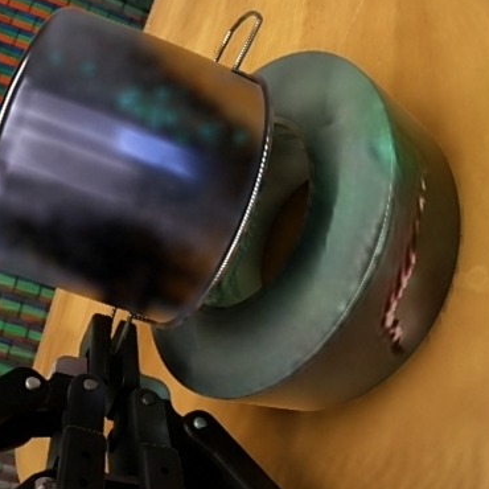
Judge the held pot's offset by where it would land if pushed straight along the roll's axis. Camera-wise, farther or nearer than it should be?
Nearer

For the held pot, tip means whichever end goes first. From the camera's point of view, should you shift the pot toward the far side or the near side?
The far side

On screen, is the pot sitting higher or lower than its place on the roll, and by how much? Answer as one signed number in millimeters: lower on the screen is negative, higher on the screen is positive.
-1.0 mm

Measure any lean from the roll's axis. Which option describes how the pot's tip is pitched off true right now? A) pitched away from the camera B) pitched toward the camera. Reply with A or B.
B
